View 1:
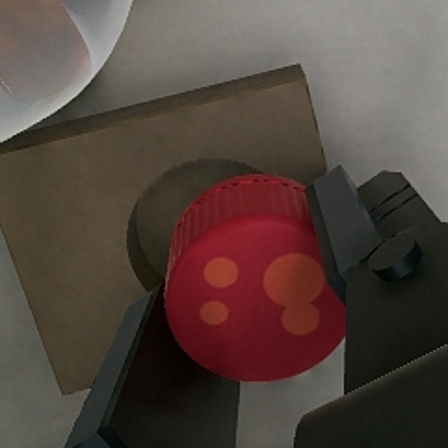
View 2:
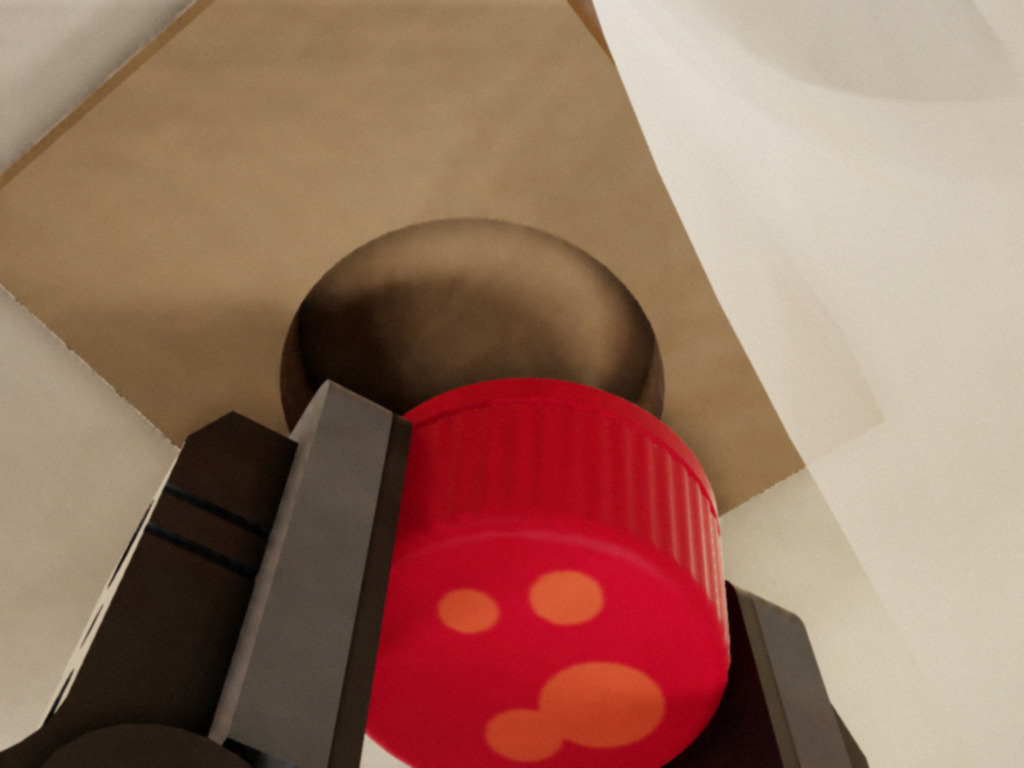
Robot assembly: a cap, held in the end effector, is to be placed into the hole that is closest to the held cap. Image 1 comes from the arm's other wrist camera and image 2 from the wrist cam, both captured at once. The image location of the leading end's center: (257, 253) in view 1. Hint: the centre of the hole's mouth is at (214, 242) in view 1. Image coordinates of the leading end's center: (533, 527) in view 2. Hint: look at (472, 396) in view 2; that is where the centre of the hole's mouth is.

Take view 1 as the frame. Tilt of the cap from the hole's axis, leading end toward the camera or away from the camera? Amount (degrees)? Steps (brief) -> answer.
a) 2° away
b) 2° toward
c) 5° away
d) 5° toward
Leading end at (257, 253)
10 mm back along its center line: (259, 285)
If it were straight, that would be at (257, 280)
The difference has a component of 4.5 px away from the camera
At about 5.93 px/mm, that's 4.5 / 5.93 = 0.8 mm
Its back end leans asin(0.8 / 10) = 5° that way, so its leading end points toward the camera
So: d

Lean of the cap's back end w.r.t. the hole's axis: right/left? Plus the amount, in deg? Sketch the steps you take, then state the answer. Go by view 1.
Leading end at (257, 253)
10 mm back along its center line: (259, 285)
If it were straight, that would be at (257, 280)
The difference has a component of 3.1 px right
At about 6.44 px/mm, that's 3.1 / 6.44 = 0.5 mm
Its back end leans asin(0.5 / 10) = 3° that way, so its leading end points left
So: right, 3°

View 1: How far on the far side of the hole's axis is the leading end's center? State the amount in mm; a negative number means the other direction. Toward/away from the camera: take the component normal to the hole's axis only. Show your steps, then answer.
View 1: leading end at (257, 253), hole at (214, 242)
View 2: leading end at (533, 527), hole at (472, 396)
Let g be the gap along the axis, d the offset away from view 1's camera, and s the offset to the right in view 1
s ≈ 7.8 mm
In view 1 it looks 0.7 mm out along the axis: 0.4 g + 0.91 d - 0.07 s = 0.7
In view 2 it looks 5.6 mm across the axis (right is positive): -0.92 d + 0.39 s = 5.6
Solving: g = 9.4 mm, d = -2.8 mm
So: -2.8
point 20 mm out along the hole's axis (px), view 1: (205, 294)
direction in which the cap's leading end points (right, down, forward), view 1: [-0.07, -0.29, 0.96]
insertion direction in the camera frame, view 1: [-0.03, -0.21, 0.98]
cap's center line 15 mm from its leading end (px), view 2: (521, 668)
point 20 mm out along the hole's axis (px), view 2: (461, 542)
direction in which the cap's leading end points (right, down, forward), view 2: [0.07, -0.56, 0.82]
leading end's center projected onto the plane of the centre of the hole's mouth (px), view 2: (532, 461)
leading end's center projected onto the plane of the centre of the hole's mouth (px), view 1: (257, 231)

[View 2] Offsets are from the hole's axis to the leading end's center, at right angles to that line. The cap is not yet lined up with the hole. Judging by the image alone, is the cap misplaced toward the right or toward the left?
Toward the right

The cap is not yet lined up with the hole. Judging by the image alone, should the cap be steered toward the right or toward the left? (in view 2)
Toward the left
